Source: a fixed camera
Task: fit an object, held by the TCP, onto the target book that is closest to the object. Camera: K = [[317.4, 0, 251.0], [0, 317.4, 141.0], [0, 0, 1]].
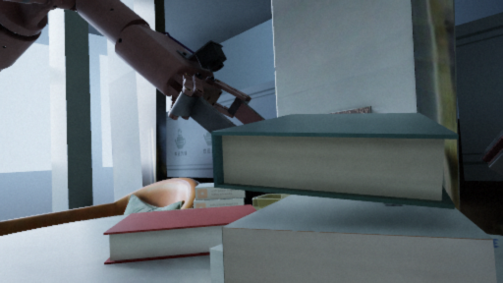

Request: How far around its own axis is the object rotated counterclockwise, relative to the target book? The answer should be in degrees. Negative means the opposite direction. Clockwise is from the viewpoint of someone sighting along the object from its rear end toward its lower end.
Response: -0.1
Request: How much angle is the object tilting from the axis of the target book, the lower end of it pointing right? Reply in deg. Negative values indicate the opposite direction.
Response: -4.0
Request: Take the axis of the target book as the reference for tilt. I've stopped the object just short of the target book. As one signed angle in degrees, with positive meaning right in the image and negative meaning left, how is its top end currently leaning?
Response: 4.0°
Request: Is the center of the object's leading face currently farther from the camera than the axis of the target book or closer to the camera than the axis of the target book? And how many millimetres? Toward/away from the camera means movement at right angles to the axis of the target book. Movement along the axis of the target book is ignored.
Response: Hard to tell from this view: somewhere between 7.0 mm closer and 18.0 mm farther. I'd look again from closer, or from another side.
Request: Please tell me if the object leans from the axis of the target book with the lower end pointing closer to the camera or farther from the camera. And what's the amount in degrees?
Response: Farther, 10.0 deg
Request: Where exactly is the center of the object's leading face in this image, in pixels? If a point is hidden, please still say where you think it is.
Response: [339, 163]
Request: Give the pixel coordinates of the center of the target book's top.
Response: [354, 202]
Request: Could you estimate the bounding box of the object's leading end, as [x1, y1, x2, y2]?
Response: [214, 145, 454, 209]
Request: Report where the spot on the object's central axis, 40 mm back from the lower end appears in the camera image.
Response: [339, 122]
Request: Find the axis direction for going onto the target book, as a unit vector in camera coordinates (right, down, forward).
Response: [0.05, 1.00, -0.05]
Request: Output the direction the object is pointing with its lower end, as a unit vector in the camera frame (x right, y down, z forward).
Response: [0.03, 0.99, 0.14]
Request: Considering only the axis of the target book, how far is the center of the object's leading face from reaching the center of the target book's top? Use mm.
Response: 36.7 mm
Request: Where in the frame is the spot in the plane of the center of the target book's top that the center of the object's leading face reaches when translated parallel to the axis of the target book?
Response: [341, 202]
